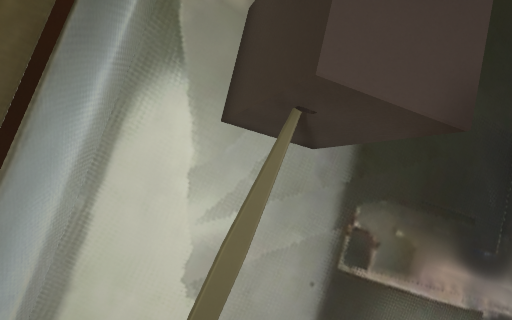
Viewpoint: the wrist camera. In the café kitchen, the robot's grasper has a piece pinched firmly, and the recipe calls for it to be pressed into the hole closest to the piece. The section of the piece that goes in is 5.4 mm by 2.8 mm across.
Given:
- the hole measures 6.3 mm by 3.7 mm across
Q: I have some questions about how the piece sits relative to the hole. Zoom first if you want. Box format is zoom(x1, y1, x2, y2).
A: zoom(230, 80, 370, 220)
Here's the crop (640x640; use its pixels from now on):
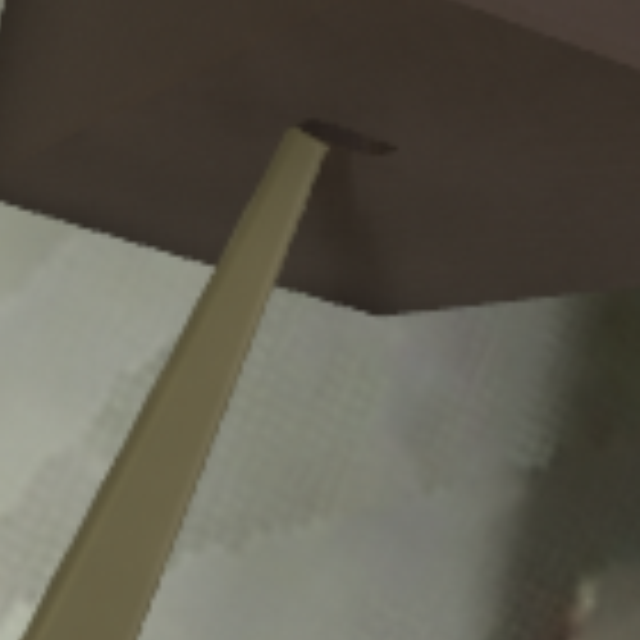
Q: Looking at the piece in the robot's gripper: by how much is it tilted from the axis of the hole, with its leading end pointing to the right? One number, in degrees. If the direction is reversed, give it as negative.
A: 11.2
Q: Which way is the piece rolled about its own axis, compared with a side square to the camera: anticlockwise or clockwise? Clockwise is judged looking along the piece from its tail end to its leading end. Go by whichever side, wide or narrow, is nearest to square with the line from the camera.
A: clockwise
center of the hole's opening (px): (345, 138)
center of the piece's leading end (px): (307, 137)
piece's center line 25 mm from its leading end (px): (137, 512)
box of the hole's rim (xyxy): [292, 120, 397, 155]
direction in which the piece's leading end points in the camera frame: [0.41, -0.90, 0.11]
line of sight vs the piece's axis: 74.5 degrees
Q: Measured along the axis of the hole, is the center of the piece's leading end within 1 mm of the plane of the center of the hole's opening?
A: yes
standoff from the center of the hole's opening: 0.9 mm
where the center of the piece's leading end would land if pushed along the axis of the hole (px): (311, 123)
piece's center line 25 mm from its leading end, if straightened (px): (216, 539)
